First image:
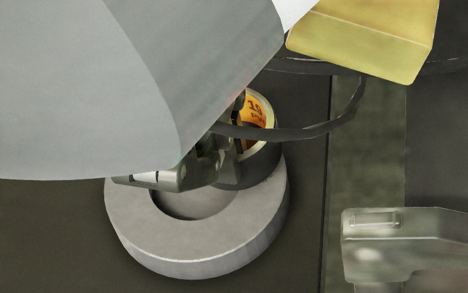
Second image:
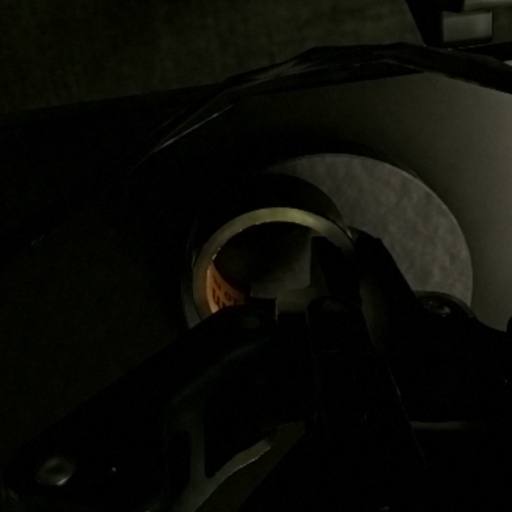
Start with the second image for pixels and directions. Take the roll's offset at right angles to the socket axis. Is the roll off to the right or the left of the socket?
It's off to the left.

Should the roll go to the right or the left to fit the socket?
It should go to the right.

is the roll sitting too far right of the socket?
no

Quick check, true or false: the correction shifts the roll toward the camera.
False
